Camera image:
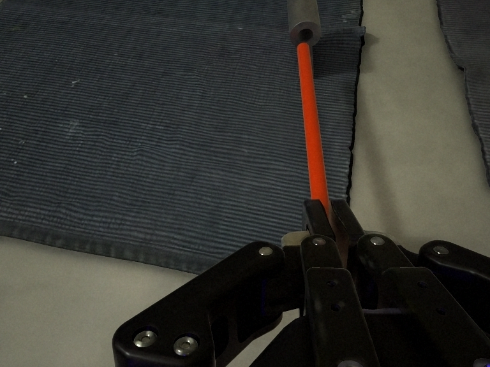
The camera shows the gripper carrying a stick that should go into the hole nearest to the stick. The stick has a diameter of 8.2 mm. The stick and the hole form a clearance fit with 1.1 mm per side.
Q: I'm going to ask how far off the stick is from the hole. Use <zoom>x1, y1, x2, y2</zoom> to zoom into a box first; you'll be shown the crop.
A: <zoom>250, 0, 350, 100</zoom>
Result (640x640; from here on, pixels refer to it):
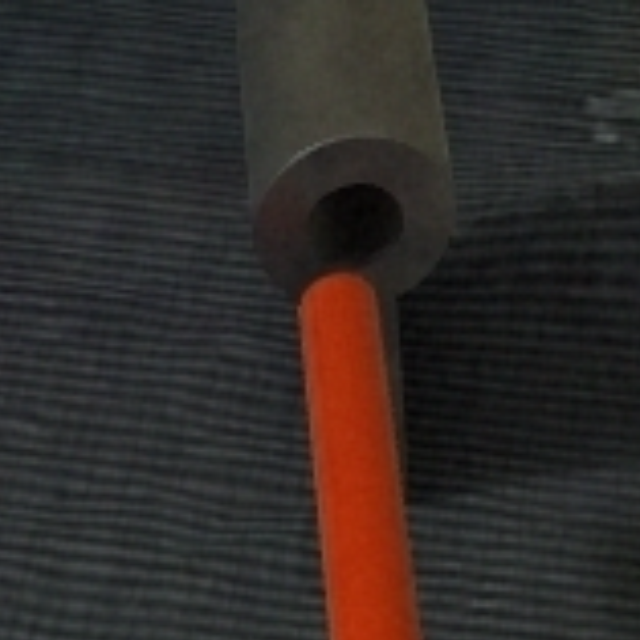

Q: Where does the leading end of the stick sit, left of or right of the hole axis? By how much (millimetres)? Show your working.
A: Leading end at (338, 305), hole at (354, 226)
Gap along the axis ≈ 11.6 mm
Pushed straight in, it lands at (330, 235)
Its miss has a component of 24.7 px left
Scale that way ≈ 9.56 px/mm
Offset = 24.7 / 9.56 = 2.6 mm
So: left, 2.6 mm

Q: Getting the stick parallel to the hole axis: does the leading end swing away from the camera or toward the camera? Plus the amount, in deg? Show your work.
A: Leading end at (338, 305)
30 mm back along its center line: (358, 489)
If it were straight, that would be at (359, 503)
The difference has a component of 13.2 px toward the camera
At about 7.86 px/mm, that's 13.2 / 7.86 = 1.7 mm
Its back end leans asin(1.7 / 30) = 3° that way, so its leading end points away from the camera
So: toward, 3 degrees
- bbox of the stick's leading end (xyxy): [298, 270, 377, 339]
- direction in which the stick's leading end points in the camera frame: [0.02, -0.81, 0.59]
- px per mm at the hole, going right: 9.6
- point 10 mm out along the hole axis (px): (361, 286)
